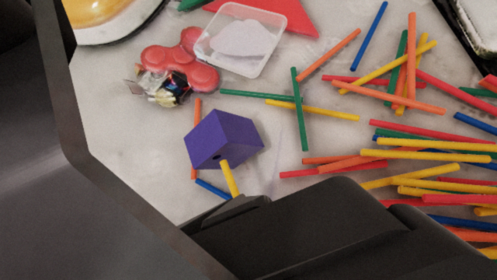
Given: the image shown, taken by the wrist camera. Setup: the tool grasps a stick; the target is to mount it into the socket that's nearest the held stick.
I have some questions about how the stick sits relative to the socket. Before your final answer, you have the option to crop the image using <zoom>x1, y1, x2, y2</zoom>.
<zoom>180, 130, 280, 230</zoom>
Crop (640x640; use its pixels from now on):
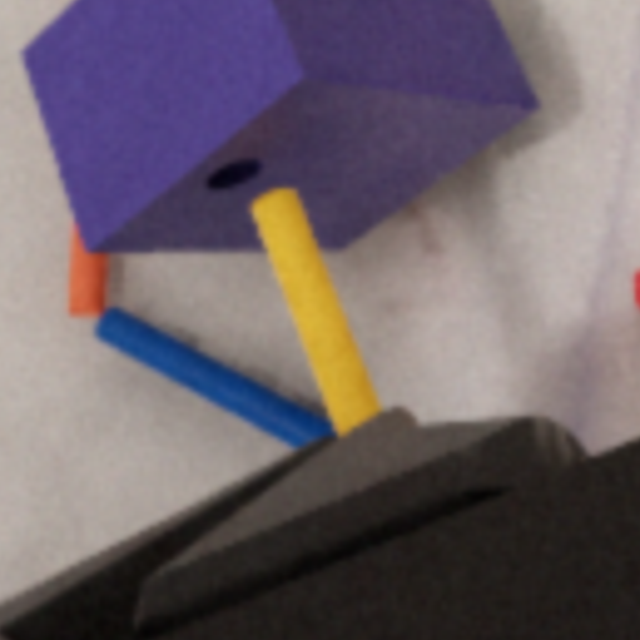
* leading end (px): (272, 197)
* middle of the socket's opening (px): (234, 174)
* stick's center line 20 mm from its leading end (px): (344, 382)
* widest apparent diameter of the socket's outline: 59 px
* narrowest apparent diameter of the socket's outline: 22 px
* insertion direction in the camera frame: [-0.38, -0.84, 0.39]
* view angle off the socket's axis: 67.8°
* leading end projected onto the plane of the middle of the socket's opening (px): (257, 158)

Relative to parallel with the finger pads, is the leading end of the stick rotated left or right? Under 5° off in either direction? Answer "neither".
neither

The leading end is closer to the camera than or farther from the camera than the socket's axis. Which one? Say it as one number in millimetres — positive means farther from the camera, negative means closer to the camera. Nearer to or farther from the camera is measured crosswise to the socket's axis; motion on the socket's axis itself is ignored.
-1.9

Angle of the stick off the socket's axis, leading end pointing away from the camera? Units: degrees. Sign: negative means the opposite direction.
-4.0
